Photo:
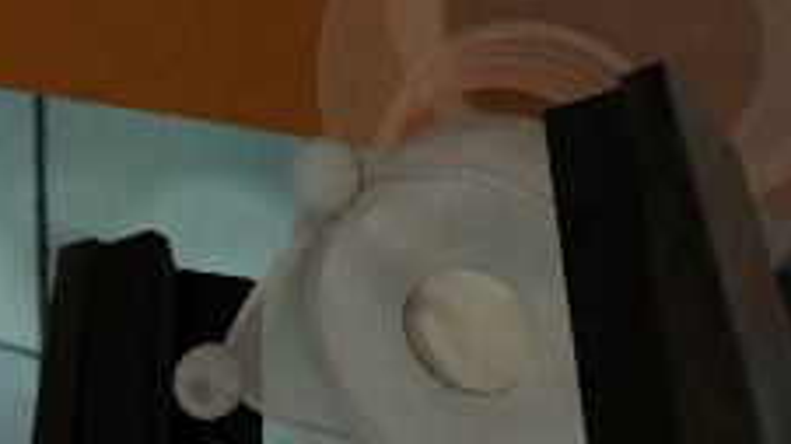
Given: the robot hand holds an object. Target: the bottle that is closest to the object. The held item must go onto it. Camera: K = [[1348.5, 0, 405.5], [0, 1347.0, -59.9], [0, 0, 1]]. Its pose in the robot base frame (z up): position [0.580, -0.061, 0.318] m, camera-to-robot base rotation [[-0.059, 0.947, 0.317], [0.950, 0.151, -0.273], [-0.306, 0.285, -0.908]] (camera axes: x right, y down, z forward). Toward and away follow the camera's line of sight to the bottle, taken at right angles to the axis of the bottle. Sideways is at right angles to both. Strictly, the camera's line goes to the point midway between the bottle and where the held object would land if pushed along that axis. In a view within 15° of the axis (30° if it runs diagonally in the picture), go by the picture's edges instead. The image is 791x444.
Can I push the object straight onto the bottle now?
No. Tilt the object's rear end 3.9 degrees to the right and 3.3 degrees away from the viewer, pivoting on its leading end. Shift the object 2.9 mm to the left and 1.9 mm toward the viewer. Then guide it straight on.
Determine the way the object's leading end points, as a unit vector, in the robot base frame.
[0.08, 0.05, -1.00]
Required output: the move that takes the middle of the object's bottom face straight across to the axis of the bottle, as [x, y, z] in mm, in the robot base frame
[-2.7, -2.2, 0.0]
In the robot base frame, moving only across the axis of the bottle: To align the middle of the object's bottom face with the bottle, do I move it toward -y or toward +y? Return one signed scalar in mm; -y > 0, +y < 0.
2.2
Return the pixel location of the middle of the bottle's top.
(507, 214)
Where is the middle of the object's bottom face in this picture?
(507, 271)
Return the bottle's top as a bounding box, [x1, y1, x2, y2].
[367, 74, 657, 346]
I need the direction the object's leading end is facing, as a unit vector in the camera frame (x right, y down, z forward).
[0.34, -0.20, 0.92]
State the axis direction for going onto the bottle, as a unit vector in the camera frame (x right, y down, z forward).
[0.31, -0.29, 0.91]
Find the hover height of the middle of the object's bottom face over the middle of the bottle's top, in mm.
8.1 mm
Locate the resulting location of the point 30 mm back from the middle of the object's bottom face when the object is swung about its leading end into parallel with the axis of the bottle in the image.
(432, 430)
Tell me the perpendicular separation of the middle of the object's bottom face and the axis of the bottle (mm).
3.5 mm
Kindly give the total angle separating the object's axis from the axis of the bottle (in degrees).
5.1 degrees
